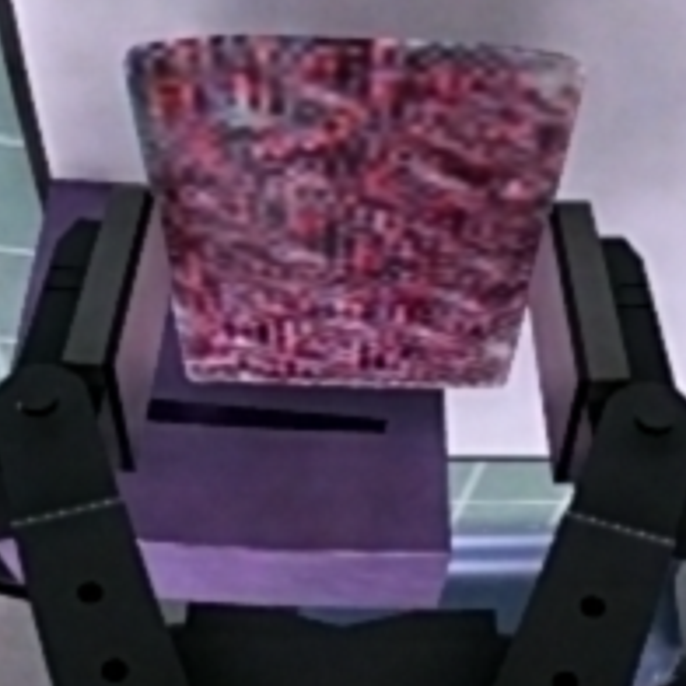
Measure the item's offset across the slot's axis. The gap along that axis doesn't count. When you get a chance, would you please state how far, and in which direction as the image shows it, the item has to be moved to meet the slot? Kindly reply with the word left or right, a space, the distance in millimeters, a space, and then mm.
left 21.9 mm
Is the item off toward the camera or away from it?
toward
